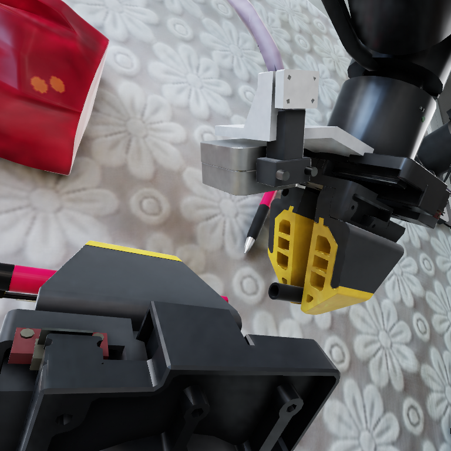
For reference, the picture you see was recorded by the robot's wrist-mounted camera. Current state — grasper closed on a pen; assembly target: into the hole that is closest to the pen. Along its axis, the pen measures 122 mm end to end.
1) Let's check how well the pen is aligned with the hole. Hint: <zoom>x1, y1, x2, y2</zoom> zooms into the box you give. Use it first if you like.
<zoom>220, 270, 320, 370</zoom>
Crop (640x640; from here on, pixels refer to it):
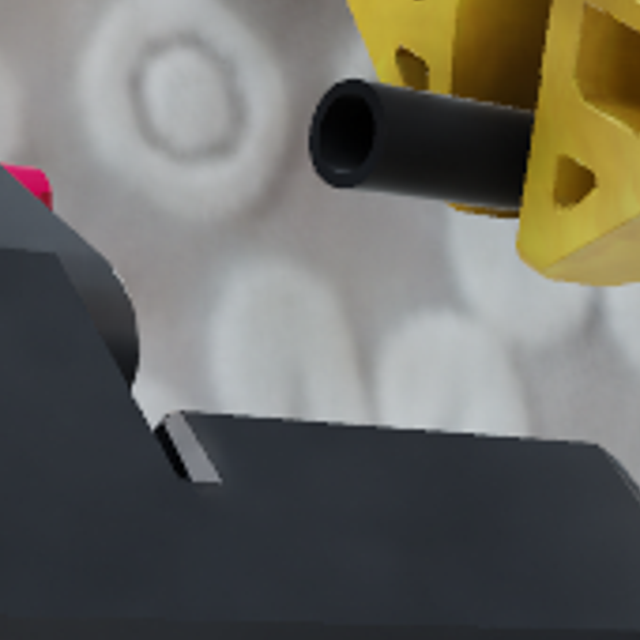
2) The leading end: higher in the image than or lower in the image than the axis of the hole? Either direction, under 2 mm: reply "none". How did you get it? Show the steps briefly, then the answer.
Leading end at (28, 214), hole at (346, 133)
Gap along the axis ≈ 38.9 mm
Pushed straight in, it lands at (362, 252)
Its miss has a component of 115.9 px toward the bottom of the picture
Scale that way ≈ 10.82 px/mm
Offset = 115.9 / 10.82 = 10.7 mm
=> lower
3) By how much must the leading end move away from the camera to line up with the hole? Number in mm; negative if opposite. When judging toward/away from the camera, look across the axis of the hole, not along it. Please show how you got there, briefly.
Leading end at (28, 214), hole at (346, 133)
Gap along the axis ≈ 38.9 mm
Pushed straight in, it lands at (362, 252)
Its miss has a component of 28.5 px nearer to the camera
Scale that way ≈ 7.59 px/mm
Offset = 28.5 / 7.59 = 3.8 mm
=> 3.8
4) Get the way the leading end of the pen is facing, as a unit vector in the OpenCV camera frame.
[0.85, 0.21, 0.48]
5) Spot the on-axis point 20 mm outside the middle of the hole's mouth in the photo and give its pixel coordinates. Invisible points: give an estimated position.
(187, 108)
